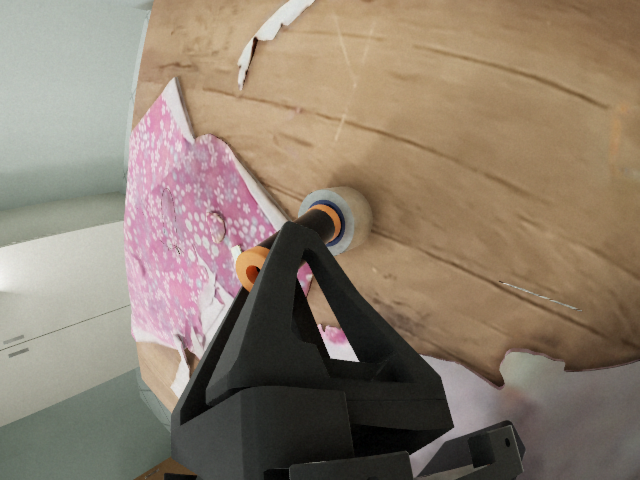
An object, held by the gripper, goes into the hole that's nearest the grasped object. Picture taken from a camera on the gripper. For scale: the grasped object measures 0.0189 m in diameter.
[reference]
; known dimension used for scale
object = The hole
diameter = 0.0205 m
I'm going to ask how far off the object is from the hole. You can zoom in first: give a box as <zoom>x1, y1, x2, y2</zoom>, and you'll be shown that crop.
<zoom>180, 140, 360, 320</zoom>
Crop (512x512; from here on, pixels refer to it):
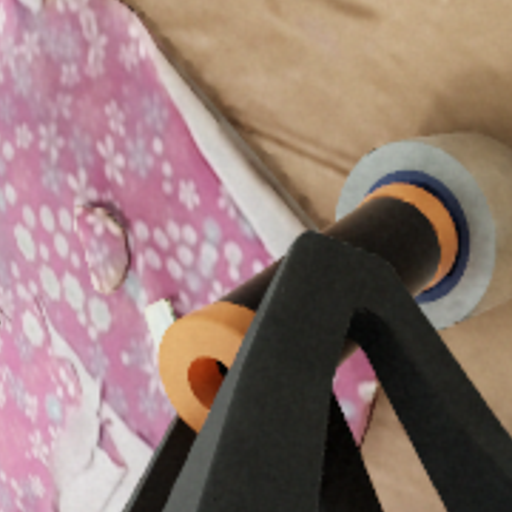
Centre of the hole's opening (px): (411, 237)
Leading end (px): (407, 235)
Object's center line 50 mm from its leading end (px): (244, 361)
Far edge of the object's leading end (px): (364, 248)
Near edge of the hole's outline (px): (458, 223)
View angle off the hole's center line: 35 degrees
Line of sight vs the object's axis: 33 degrees
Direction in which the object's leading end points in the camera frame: [0.43, -0.37, 0.82]
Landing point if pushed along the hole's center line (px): (417, 232)
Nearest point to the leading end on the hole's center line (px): (401, 240)

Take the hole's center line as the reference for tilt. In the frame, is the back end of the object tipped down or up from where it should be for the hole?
down

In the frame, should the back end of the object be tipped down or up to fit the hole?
up

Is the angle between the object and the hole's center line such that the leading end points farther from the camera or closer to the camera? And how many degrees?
Farther, 4 degrees

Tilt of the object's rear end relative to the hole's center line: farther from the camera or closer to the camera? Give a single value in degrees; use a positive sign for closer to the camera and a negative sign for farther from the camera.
+4

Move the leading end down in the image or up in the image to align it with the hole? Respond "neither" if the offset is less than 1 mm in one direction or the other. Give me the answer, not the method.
neither
